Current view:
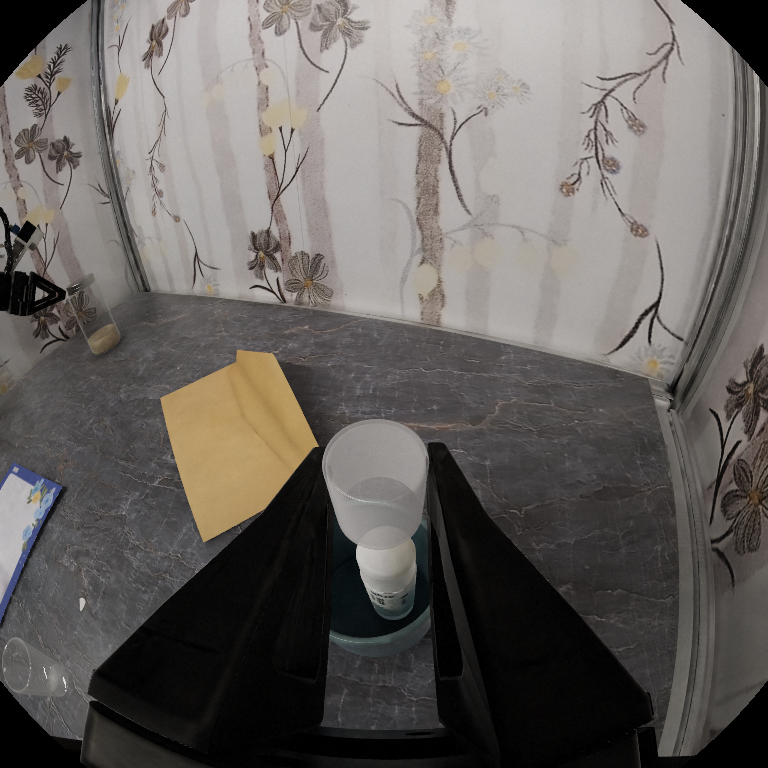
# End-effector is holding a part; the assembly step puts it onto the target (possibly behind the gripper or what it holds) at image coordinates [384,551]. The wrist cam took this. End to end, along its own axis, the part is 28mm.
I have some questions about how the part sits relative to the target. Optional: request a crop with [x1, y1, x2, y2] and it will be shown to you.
[270, 410, 480, 620]
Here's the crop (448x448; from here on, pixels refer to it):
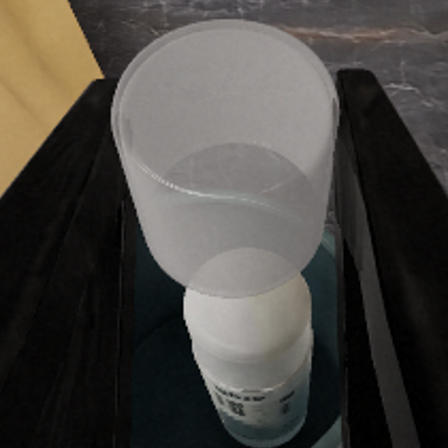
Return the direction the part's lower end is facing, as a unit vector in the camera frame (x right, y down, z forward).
[0.03, 0.75, 0.66]
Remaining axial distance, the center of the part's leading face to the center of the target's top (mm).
31.9 mm
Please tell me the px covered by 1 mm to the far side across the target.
5.1
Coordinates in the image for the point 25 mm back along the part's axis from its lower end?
(225, 114)
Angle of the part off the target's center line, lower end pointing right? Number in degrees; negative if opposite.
-1
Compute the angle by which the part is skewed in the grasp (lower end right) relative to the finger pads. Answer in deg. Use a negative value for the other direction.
0
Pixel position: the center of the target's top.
(244, 301)
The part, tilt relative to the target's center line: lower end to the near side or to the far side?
Far side
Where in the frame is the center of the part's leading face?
(233, 214)
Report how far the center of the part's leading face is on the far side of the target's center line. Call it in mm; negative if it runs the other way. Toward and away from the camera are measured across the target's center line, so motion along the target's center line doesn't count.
+0.4
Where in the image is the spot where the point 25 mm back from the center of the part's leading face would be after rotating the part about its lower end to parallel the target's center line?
(219, 106)
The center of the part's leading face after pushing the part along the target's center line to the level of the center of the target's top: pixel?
(245, 299)
